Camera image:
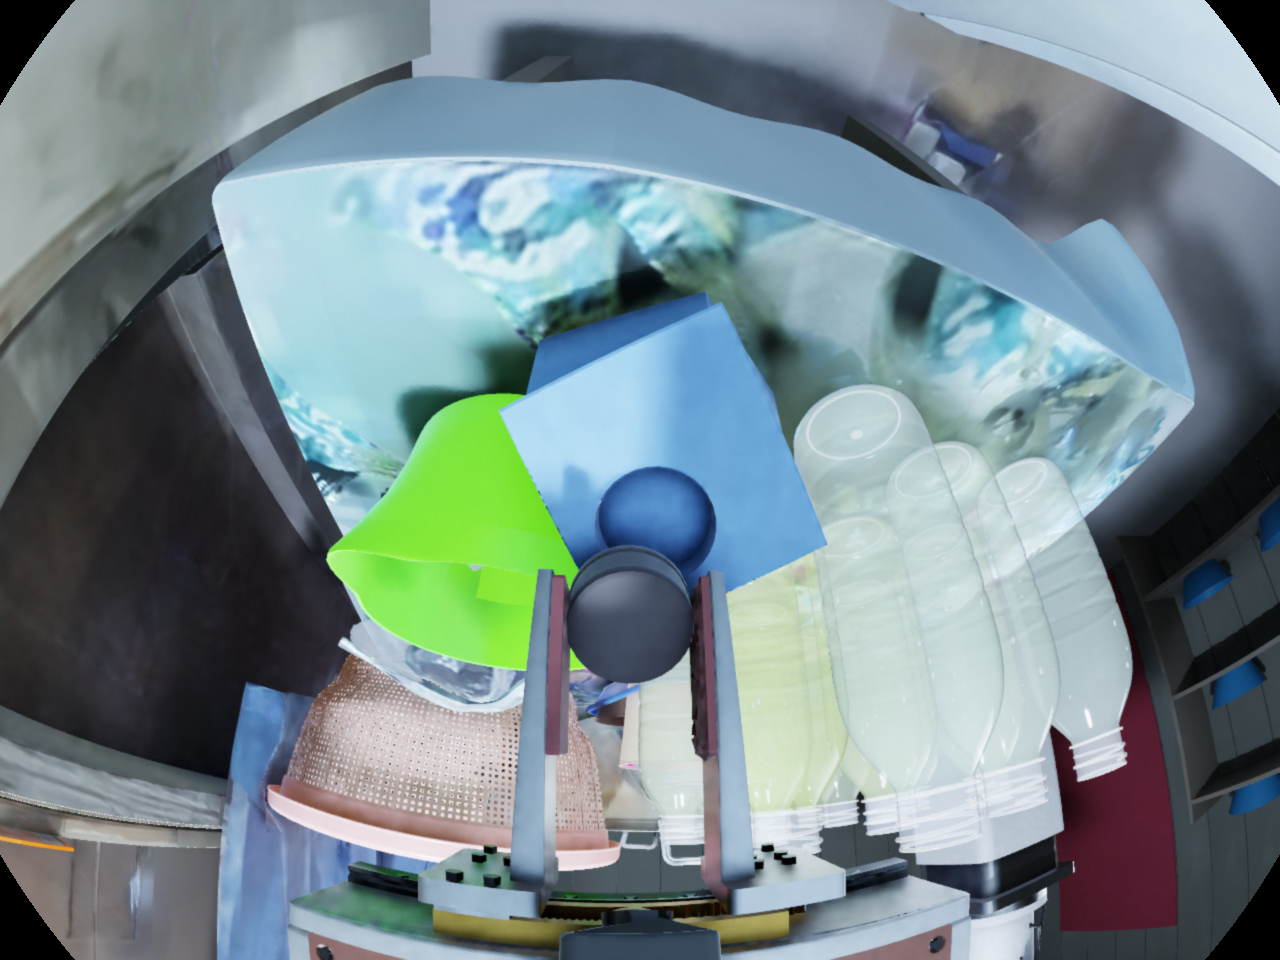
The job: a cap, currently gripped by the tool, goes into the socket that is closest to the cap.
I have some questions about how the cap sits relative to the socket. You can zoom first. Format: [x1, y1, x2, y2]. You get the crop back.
[430, 330, 800, 700]
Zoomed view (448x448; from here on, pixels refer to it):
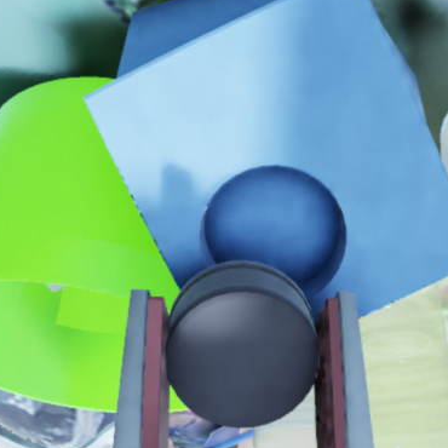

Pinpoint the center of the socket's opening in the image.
(273,238)

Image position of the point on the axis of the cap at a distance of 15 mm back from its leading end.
(242,354)

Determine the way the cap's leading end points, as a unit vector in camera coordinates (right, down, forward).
[-0.04, -0.14, 0.99]

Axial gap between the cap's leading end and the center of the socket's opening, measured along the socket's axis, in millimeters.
Unclear when looking along the axis: probably 0 to 7 mm. A side view would help.

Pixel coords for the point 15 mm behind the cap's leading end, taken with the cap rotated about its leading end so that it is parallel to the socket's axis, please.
(238,354)

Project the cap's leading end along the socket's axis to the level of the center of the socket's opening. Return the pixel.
(241,321)

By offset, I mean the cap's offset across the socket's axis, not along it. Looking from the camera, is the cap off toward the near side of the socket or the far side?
Far side

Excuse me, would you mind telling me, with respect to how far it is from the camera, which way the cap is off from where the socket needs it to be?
Too far from the camera

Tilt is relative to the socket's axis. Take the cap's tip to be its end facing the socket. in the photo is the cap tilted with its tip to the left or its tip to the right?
left

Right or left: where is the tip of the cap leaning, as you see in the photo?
left

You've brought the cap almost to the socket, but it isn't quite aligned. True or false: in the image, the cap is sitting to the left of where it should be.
True

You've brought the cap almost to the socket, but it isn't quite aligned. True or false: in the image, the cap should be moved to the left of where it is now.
False
